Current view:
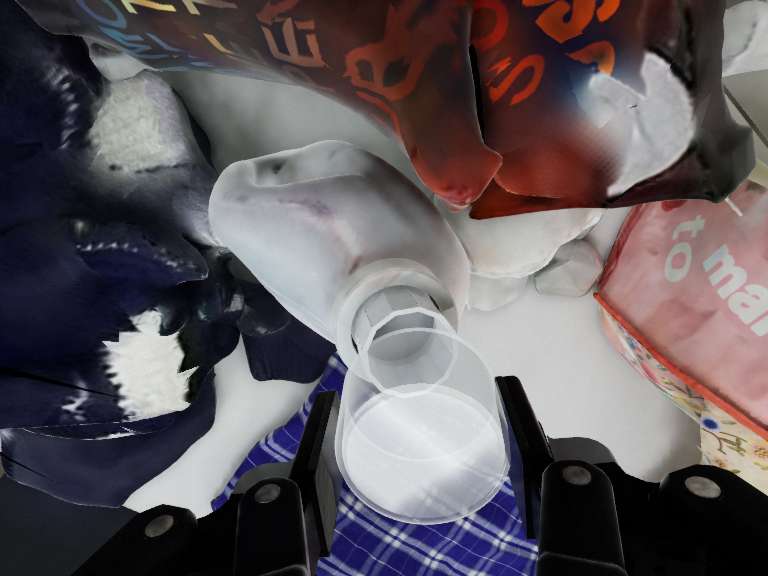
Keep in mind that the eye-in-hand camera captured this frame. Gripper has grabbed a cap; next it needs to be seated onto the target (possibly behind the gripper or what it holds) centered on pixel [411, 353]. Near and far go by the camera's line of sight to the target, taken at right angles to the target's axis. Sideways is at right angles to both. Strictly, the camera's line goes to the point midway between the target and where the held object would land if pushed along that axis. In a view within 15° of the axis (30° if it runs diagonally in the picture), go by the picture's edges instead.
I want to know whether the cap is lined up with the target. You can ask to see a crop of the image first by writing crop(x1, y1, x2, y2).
crop(230, 220, 510, 500)
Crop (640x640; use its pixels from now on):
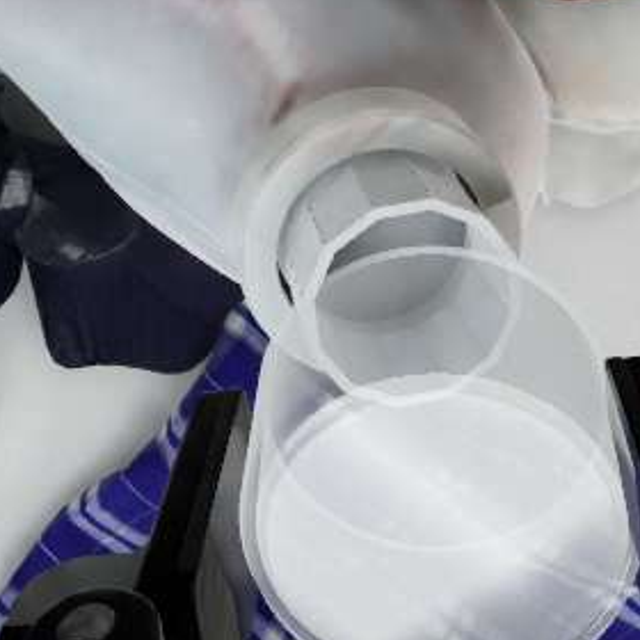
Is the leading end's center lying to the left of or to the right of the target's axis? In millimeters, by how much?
4.6 mm left
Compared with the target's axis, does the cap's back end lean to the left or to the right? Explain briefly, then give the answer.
Leading end at (433, 407)
20 mm back along its center line: (437, 506)
If it were straight, that would be at (479, 499)
The difference has a component of 40.5 px to the left
At about 8.93 px/mm, that's 40.5 / 8.93 = 4.5 mm
Its back end leans asin(4.5 / 20) = 13° that way, so its leading end points to the right
Final answer: Left
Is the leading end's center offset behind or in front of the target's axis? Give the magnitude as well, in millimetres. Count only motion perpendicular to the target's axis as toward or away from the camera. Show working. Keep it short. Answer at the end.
Leading end at (433, 407), target at (414, 306)
Gap along the axis ≈ 46.9 mm
Pushed straight on, it lands at (363, 266)
Its miss has a component of 59.2 px toward the viewer
Scale that way ≈ 5.15 px/mm
Offset = 59.2 / 5.15 = 11.5 mm
Final answer: 11.5 mm in front
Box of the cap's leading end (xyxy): [258, 244, 610, 551]
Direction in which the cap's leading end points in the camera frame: [0.05, -0.33, 0.94]
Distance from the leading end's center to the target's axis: 12.4 mm
